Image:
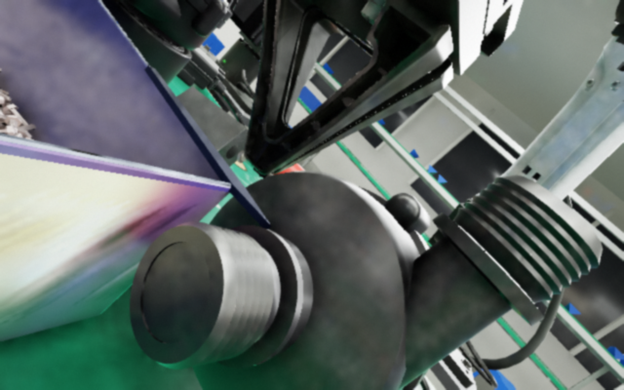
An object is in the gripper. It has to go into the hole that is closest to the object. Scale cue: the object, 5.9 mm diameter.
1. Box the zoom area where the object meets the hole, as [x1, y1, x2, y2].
[200, 90, 300, 190]
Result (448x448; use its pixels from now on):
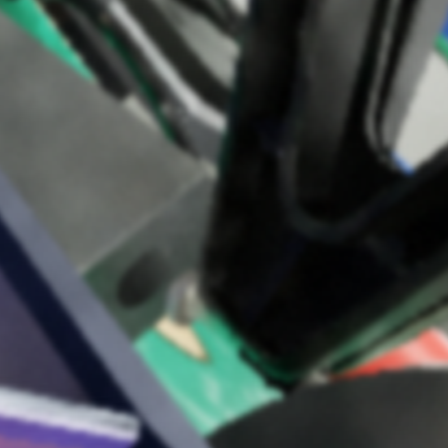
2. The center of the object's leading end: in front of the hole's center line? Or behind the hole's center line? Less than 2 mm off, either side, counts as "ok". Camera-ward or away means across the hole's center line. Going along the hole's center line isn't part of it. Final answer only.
ok
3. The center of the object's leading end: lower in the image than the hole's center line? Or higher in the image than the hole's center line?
higher
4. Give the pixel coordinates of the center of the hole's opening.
(144, 278)
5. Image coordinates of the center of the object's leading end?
(178, 287)
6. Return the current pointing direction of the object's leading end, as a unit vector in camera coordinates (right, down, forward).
[-0.80, -0.57, 0.19]
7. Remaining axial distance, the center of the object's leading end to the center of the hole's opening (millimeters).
3.8 mm
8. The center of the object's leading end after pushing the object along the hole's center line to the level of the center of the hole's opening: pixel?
(149, 264)
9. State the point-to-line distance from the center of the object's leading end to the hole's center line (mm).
1.6
